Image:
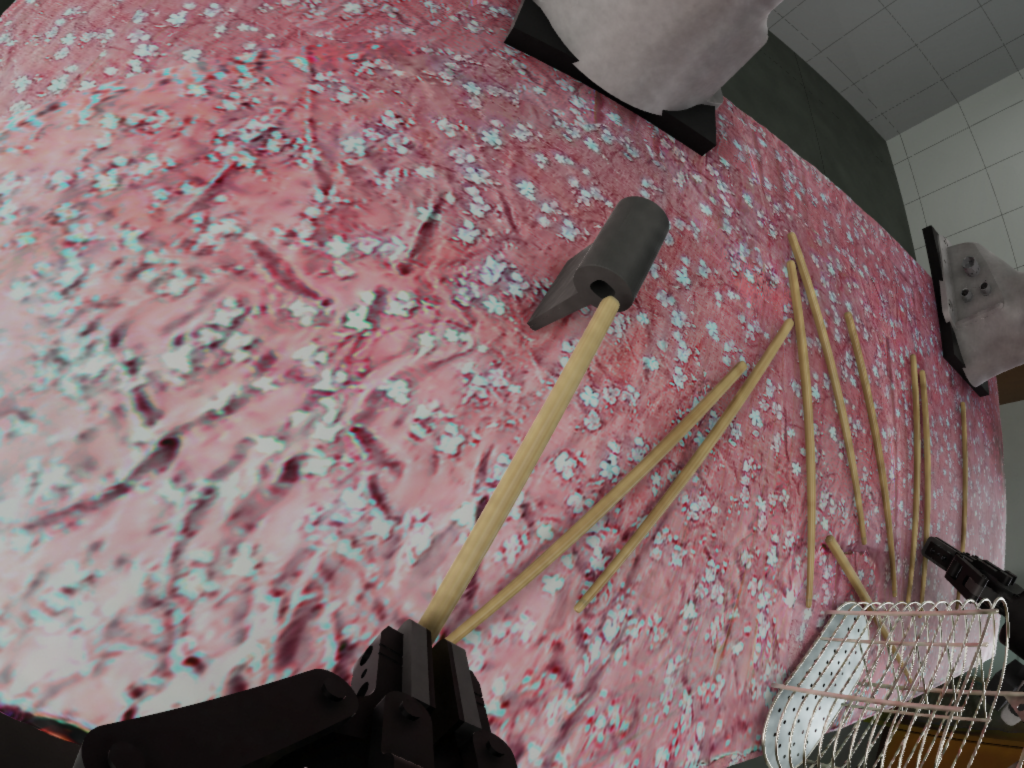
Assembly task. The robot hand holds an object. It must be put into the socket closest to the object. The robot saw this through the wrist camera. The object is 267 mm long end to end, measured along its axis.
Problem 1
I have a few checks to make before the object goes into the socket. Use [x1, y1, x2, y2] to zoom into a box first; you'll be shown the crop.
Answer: [570, 250, 690, 370]
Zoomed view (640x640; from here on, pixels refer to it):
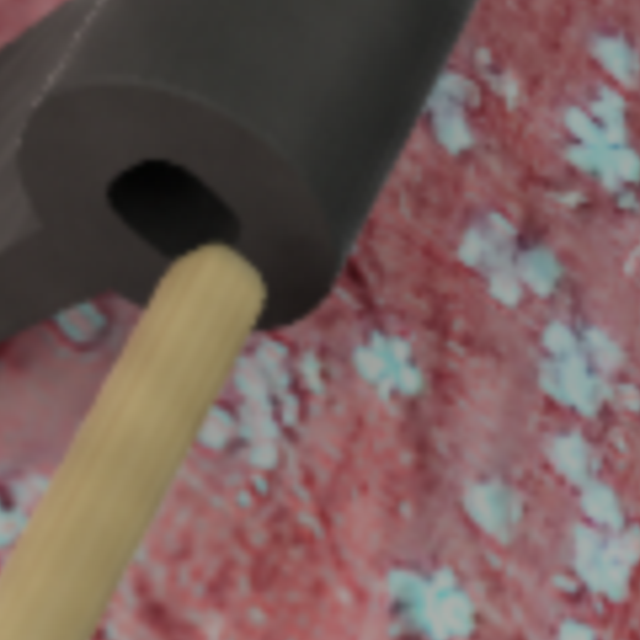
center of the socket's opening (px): (174, 212)
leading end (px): (227, 265)
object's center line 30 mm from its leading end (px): (60, 576)
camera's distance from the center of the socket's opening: 22.0 cm
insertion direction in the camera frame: [0.48, -0.78, 0.40]
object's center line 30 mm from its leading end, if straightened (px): (57, 577)
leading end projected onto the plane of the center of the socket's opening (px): (270, 185)
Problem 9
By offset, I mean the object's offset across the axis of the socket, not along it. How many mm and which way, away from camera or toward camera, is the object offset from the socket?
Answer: 9 mm toward the camera.
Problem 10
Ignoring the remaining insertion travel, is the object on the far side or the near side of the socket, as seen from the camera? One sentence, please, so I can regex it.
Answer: It is on the near side.
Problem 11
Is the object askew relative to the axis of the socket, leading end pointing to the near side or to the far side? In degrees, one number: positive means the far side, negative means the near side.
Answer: 0
